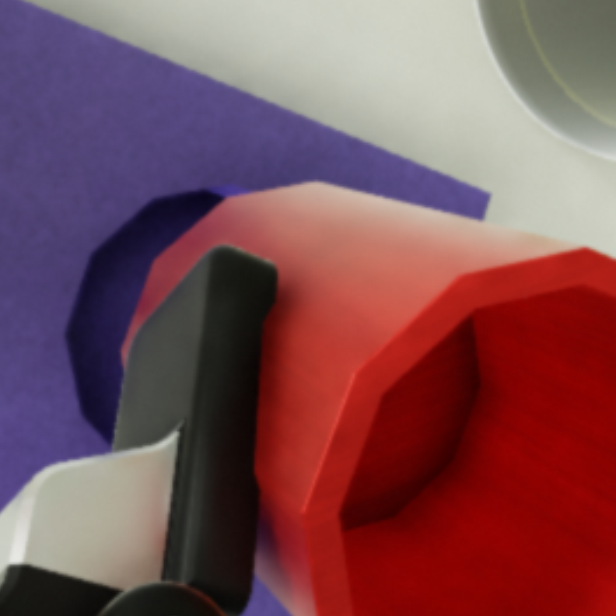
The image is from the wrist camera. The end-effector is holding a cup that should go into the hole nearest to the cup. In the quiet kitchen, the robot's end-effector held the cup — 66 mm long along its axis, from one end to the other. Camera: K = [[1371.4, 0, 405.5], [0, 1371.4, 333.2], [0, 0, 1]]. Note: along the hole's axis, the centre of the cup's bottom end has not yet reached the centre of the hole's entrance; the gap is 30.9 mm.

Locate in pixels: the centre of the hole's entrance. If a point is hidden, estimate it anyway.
[221, 339]
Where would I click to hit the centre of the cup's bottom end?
[296, 357]
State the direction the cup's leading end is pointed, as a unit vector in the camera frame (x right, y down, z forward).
[-0.40, -0.18, 0.90]
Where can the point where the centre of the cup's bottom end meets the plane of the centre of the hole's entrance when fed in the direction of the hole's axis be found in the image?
[222, 339]
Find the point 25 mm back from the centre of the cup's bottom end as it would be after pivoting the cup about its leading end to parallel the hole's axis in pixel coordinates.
[375, 378]
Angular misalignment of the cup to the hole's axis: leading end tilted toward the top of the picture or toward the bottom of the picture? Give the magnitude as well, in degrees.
6° up
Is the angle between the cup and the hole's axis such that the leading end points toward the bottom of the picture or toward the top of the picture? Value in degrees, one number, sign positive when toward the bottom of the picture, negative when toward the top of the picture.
-6
